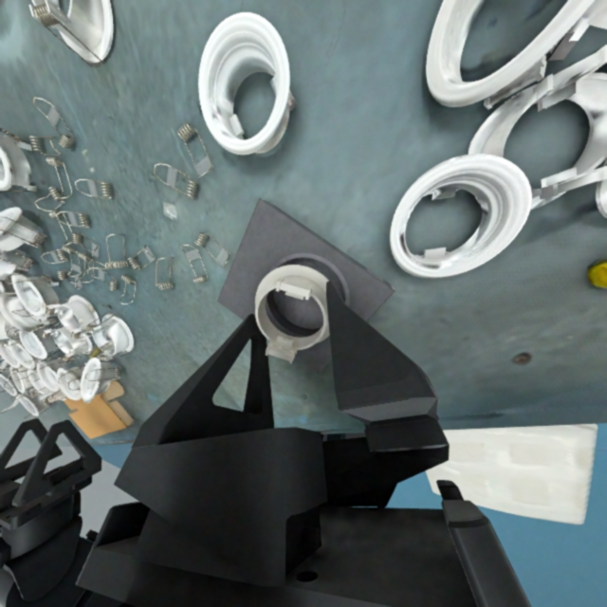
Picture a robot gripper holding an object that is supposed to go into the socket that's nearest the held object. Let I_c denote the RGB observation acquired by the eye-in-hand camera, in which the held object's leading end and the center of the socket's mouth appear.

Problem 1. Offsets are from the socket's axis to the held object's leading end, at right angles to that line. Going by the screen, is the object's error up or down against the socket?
The error is down on the screen.

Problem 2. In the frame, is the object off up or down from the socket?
down

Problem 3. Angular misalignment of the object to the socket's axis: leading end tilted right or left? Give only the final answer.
left

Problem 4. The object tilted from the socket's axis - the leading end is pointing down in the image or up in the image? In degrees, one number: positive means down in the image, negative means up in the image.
-3
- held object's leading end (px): [296, 308]
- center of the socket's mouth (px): [303, 299]
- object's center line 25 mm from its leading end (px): [286, 324]
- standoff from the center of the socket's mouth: 14.6 mm
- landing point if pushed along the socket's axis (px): [302, 302]
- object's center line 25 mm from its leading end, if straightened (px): [283, 322]
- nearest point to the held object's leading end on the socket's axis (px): [298, 305]
